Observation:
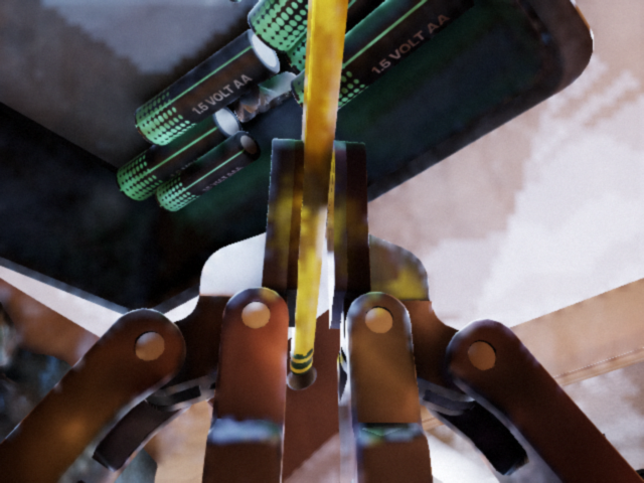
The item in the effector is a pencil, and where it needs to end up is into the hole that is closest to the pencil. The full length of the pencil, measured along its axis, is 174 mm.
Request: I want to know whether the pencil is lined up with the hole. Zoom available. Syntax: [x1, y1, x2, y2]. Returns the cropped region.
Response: [260, 290, 390, 420]
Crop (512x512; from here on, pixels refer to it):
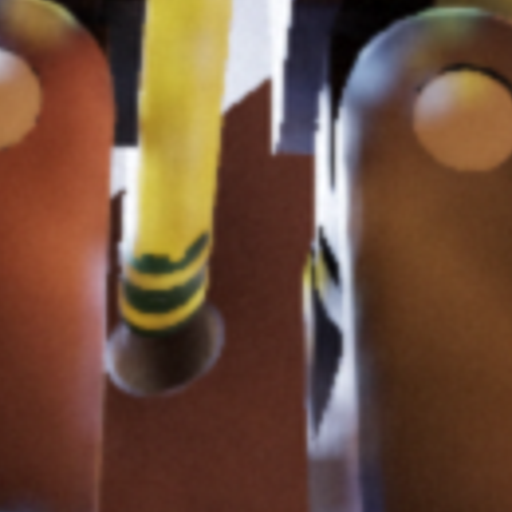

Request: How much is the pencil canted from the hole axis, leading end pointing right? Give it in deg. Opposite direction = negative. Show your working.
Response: Leading end at [164, 309]
30 mm back along its center line: [179, 115]
If it were straight, that would be at [177, 101]
The difference has a component of 2.7 px right
At about 12.72 px/mm, that's 2.7 / 12.72 = 0.2 mm
Its back end leans asin(0.2 / 30) = 0° that way
Answer: 0

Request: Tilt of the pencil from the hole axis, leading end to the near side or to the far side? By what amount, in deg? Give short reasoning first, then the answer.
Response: If it were straight, the pencil would be seen about 32° from end-on
It's seen about 30° from end-on
Its back end leans 32 - 30 = 2° to the near side, so its leading end points to the far side
Answer: Far side, 2 degrees
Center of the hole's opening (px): [165, 344]
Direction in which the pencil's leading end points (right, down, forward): [-0.06, 0.66, 0.75]
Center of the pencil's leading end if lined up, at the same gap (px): [168, 291]
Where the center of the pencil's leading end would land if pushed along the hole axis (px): [161, 362]
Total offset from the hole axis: 1.9 mm
